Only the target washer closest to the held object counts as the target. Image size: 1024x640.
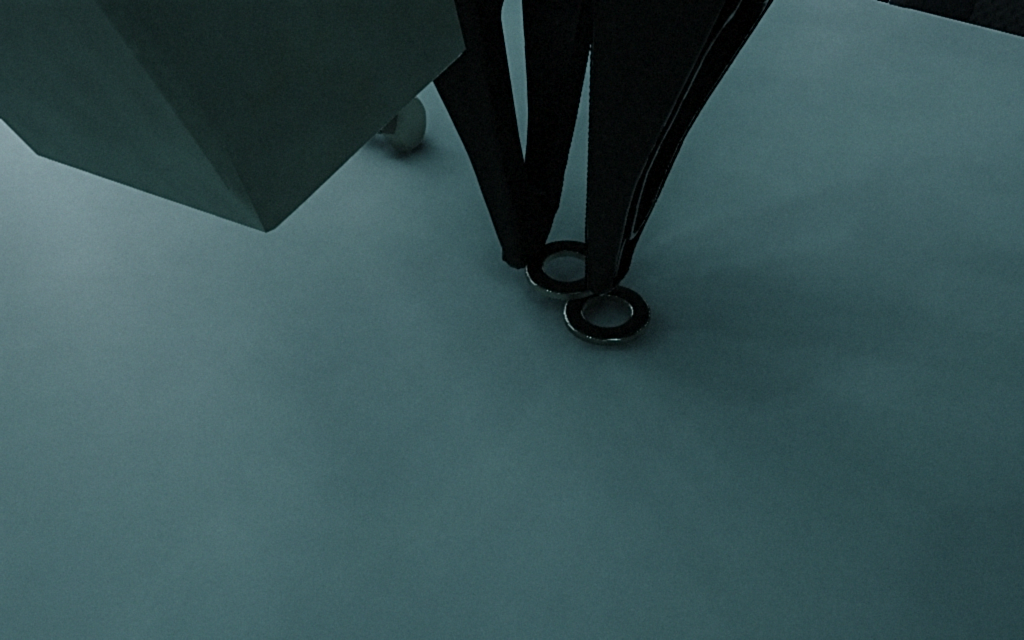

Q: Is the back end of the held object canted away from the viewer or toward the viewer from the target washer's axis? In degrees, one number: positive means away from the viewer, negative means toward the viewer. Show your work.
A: If it were straight, the held object would be seen about 52° from end-on
It's seen about 49° from end-on
Its back end leans 52 - 49 = 3° toward the viewer, so its bottom points away from the viewer
Final answer: -3

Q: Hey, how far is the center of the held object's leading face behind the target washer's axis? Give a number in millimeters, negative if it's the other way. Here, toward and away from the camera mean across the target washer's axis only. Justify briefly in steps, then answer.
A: Bottom at (566, 271), target washer at (606, 310)
Gap along the axis ≈ 2.9 mm
Pushed straight on, it lands at (566, 281)
Its miss has a component of 28.1 px away from the viewer
Scale that way ≈ 2.76 px/mm
Offset = 28.1 / 2.76 = 10.2 mm
Final answer: 10.2
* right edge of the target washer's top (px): (651, 310)
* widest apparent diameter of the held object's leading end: 84 px
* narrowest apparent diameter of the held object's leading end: 54 px
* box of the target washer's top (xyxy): [563, 282, 651, 339]
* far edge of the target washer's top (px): (606, 282)
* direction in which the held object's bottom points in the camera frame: [0.04, 0.71, 0.71]
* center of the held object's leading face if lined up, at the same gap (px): (607, 300)
